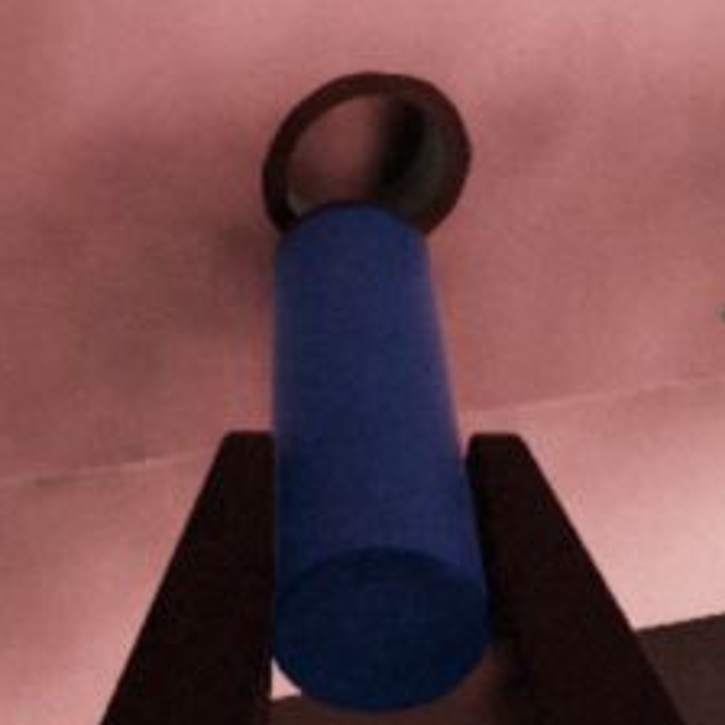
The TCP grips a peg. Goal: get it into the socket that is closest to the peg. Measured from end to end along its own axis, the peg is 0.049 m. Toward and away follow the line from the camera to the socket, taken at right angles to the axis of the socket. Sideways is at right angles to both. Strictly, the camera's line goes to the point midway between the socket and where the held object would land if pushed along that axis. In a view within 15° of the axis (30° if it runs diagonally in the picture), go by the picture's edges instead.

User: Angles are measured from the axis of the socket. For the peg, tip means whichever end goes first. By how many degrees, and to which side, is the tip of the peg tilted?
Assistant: 12° to the right
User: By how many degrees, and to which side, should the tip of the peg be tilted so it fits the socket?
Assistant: 12° to the left
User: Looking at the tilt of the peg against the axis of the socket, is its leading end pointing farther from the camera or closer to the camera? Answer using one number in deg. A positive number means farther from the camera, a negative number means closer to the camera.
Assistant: 7
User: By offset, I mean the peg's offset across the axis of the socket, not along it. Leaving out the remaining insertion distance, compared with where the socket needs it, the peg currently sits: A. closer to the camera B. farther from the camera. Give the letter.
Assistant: B
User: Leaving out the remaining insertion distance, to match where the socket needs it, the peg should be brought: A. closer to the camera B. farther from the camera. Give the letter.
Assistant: A
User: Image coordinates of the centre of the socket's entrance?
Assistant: (368, 171)
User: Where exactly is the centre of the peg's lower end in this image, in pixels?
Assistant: (351, 264)
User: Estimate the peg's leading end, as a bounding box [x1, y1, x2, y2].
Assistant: [272, 195, 430, 330]
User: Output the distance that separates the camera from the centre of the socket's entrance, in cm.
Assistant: 15.1 cm
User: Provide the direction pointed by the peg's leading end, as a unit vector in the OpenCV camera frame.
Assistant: [-0.02, -0.42, 0.91]
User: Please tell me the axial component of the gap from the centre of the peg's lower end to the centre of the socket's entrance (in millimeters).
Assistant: 3.1 mm
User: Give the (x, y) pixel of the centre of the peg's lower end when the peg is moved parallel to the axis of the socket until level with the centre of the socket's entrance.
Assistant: (343, 248)
